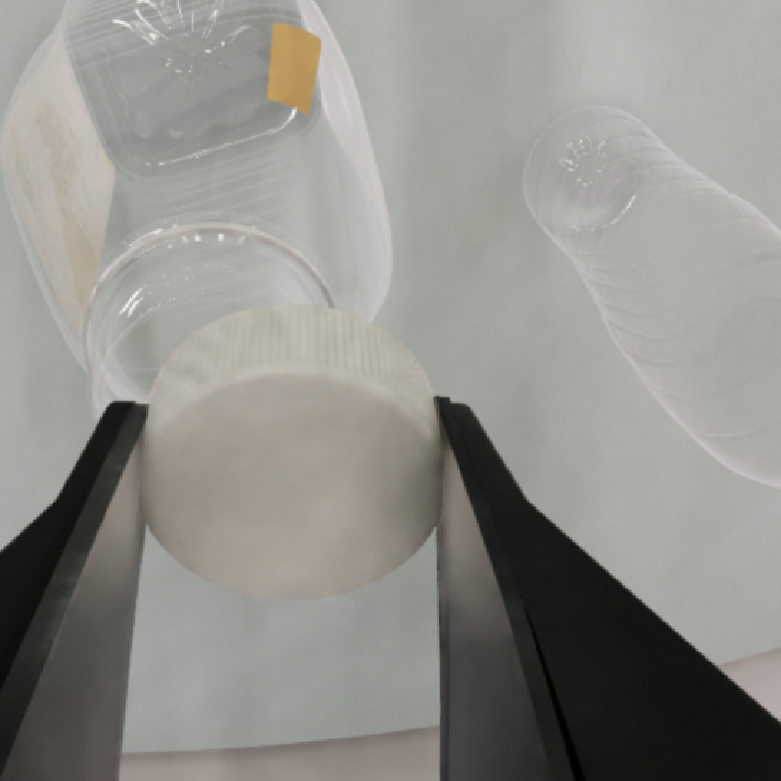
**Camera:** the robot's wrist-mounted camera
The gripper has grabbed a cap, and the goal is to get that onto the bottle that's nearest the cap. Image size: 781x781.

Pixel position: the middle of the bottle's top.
[215, 399]
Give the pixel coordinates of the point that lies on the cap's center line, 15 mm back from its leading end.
[291, 495]
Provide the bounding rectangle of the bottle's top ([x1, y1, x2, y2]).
[93, 292, 338, 490]
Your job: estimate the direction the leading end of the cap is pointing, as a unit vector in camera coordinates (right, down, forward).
[0.02, -0.38, 0.92]
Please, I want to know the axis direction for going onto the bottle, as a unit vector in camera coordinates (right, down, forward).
[-0.10, -0.40, 0.91]
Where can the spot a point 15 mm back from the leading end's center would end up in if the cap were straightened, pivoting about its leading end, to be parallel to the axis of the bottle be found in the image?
[304, 496]
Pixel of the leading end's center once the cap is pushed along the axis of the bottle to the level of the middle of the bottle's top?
[287, 406]
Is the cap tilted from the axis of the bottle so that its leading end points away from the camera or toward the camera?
away
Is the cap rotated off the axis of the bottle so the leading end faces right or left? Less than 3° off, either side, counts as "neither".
right
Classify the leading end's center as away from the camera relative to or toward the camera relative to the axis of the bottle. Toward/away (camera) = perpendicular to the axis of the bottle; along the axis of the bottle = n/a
away
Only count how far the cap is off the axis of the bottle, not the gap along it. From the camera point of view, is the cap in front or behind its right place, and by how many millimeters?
Behind, 3.1 mm
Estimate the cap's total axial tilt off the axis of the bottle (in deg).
7°
